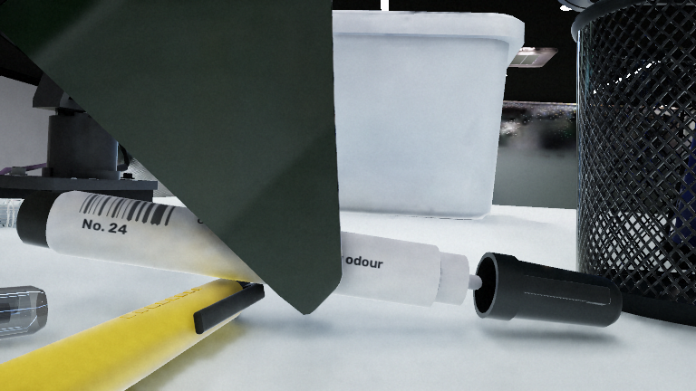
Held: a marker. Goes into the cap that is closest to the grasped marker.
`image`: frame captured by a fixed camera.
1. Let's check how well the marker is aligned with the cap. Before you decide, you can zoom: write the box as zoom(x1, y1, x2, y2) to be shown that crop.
zoom(290, 161, 520, 391)
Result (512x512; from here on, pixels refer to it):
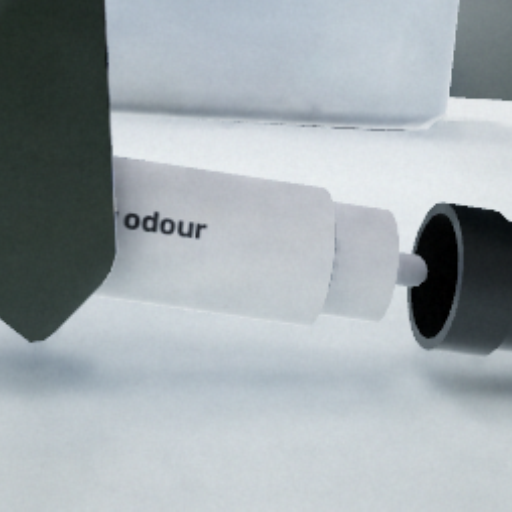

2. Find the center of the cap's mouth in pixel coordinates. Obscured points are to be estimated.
(433, 275)

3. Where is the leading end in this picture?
(426, 272)

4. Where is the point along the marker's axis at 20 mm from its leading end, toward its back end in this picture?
(254, 247)

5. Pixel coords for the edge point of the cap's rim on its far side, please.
(412, 272)

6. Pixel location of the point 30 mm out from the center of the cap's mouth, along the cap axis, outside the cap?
(171, 235)

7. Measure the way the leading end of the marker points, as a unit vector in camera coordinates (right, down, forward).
[0.98, 0.16, 0.10]

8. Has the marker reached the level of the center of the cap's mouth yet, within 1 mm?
yes

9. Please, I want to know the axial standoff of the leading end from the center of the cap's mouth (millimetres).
0.7

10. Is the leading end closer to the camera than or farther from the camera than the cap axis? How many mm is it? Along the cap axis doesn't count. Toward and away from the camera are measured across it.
0.5 mm farther

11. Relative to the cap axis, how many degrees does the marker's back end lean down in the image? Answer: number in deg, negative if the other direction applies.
0
